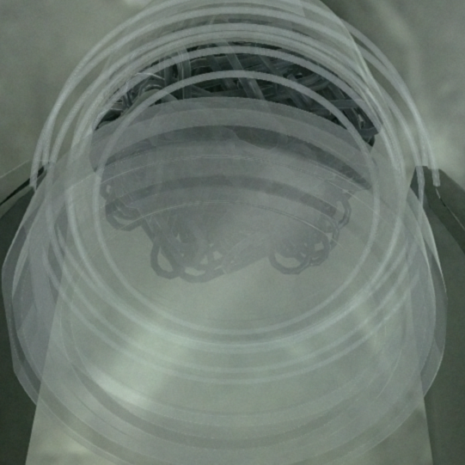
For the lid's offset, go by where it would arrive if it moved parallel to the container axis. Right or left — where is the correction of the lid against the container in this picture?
Right
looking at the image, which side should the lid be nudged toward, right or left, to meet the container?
right
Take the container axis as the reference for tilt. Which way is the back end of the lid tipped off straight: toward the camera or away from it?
The back end is tipped away from the camera.
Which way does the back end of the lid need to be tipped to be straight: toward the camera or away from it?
The back end needs to be tipped toward the camera.
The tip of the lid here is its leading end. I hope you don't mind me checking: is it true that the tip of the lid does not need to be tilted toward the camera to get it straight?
Yes
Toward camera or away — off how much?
8.0 mm away from the camera.
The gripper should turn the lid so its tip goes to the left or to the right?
So the tip goes to the left.
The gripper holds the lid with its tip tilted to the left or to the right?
The tip is tilted to the right.
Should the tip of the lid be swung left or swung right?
It should be swung left.
